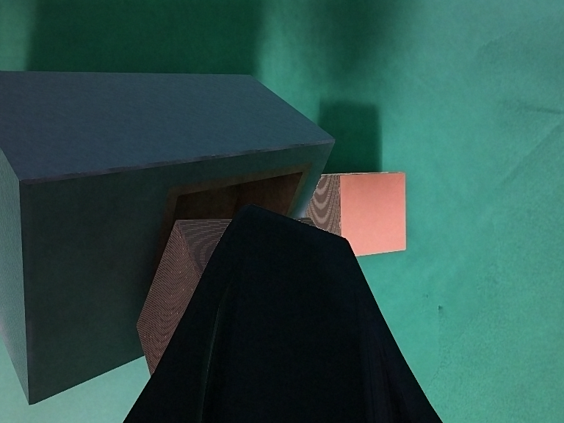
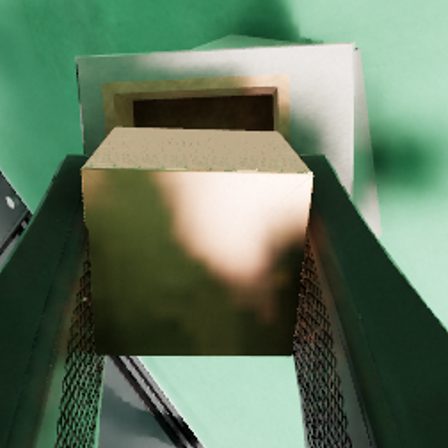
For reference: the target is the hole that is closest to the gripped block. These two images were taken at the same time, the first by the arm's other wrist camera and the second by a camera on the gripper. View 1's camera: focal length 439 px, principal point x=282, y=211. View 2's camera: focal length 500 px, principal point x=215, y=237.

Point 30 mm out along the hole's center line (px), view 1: x=317, y=343
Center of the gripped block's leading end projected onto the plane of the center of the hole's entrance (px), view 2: x=198, y=200
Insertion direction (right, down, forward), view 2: [0.06, -0.19, 0.98]
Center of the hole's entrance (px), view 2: x=198, y=170

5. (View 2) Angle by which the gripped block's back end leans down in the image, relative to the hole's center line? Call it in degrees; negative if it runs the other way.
+11.7

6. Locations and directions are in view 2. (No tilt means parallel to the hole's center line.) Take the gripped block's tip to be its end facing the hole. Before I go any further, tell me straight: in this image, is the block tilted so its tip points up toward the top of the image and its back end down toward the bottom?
Yes

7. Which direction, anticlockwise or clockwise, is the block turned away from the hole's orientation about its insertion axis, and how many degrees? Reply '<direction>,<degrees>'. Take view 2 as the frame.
clockwise,4.4

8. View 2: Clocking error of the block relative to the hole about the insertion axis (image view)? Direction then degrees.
CW 4.4 deg
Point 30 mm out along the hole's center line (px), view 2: x=180, y=181
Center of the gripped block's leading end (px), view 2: x=195, y=204
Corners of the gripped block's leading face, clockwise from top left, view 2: x=113, y=126, x=279, y=131, x=267, y=272, x=119, y=270
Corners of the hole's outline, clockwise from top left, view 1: x=177, y=195, x=303, y=171, x=263, y=274, x=152, y=316

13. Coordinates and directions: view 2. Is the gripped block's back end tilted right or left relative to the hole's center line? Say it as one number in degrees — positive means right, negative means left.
+5.5

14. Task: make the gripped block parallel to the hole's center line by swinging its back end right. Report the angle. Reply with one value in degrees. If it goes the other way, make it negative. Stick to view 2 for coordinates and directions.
-5.5
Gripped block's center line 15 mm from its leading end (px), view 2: x=195, y=233

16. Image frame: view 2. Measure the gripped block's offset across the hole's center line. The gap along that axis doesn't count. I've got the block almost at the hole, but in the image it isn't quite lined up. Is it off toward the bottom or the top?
bottom
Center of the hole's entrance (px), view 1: x=229, y=242
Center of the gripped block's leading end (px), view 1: x=223, y=270
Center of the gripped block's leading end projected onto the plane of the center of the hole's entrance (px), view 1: x=205, y=249
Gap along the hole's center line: 6.9 mm
